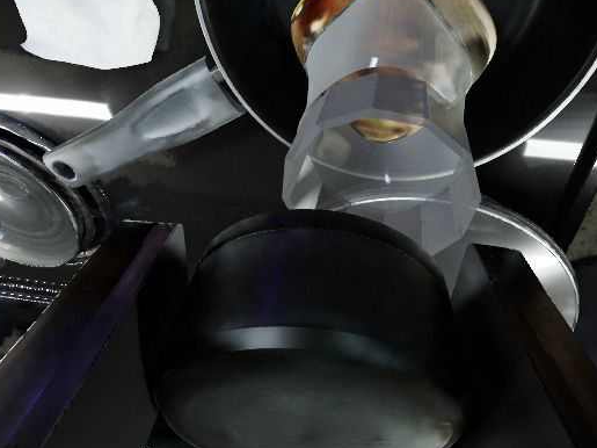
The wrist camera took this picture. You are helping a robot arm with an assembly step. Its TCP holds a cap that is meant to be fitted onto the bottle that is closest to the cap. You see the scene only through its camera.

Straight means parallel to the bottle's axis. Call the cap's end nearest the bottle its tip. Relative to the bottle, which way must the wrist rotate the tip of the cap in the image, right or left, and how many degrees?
Right, 6.3 degrees
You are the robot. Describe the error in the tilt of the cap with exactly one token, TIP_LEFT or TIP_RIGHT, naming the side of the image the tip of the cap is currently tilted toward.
TIP_LEFT
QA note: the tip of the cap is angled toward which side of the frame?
Left
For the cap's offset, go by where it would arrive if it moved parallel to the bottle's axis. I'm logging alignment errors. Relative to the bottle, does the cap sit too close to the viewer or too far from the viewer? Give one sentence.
It sits too far from the viewer.
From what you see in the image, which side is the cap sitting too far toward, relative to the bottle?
The left
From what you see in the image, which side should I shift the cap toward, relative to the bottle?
The right
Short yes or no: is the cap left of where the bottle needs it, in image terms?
Yes
